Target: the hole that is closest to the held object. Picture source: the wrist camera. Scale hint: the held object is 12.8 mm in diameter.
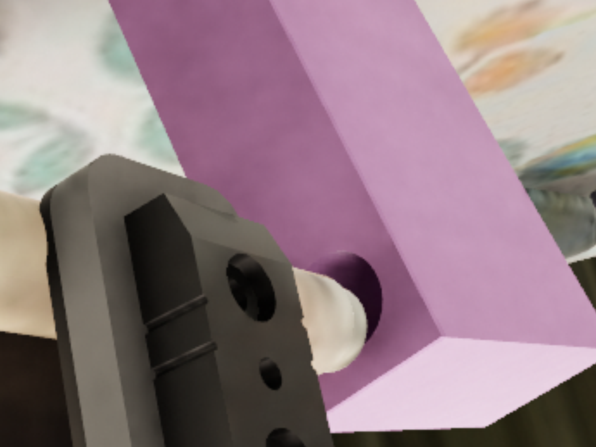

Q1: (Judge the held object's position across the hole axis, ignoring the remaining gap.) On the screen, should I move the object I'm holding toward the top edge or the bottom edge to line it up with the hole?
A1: top
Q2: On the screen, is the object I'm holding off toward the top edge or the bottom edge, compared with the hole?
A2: bottom
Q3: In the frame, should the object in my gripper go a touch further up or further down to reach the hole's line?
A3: up
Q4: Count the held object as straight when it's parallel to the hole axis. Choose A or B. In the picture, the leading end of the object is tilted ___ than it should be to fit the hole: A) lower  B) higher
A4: A
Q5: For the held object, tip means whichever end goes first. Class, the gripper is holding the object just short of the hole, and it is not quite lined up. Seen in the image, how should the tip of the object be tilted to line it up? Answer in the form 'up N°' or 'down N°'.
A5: up 4°
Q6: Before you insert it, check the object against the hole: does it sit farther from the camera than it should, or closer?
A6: Closer
